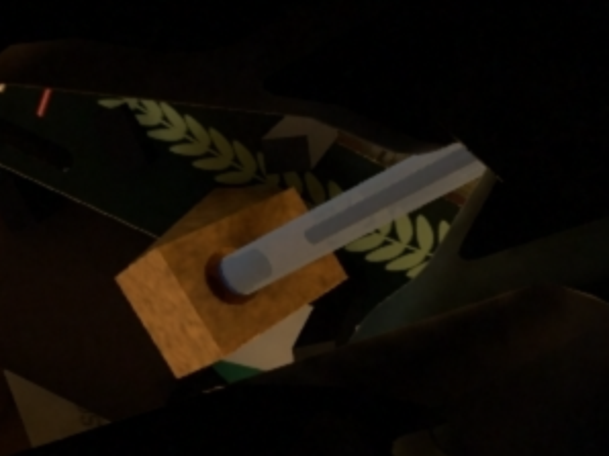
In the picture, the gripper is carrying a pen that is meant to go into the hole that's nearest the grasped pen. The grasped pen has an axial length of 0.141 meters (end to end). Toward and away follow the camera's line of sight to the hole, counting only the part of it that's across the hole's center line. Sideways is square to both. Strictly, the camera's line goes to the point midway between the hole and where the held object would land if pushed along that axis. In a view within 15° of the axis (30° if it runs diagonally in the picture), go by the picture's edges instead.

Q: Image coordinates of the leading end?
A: [231, 278]
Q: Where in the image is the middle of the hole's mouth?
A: [233, 276]
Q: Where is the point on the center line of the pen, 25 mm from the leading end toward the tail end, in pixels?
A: [314, 234]
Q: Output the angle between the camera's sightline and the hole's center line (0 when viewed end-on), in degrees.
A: 26
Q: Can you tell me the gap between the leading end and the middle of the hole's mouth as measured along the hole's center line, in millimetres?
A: 3
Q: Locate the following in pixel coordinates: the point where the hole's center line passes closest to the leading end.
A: [240, 272]
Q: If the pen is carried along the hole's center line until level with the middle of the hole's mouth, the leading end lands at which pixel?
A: [224, 281]
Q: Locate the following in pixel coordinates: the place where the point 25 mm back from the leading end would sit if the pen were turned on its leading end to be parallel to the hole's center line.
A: [287, 244]
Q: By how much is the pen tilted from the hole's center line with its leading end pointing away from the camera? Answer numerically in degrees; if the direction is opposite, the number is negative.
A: -15
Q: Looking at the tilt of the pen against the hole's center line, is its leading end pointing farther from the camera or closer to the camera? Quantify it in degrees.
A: 15° closer
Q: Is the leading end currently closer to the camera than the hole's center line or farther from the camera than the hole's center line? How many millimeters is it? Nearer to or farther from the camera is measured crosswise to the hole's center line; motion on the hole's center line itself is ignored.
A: 2 mm closer
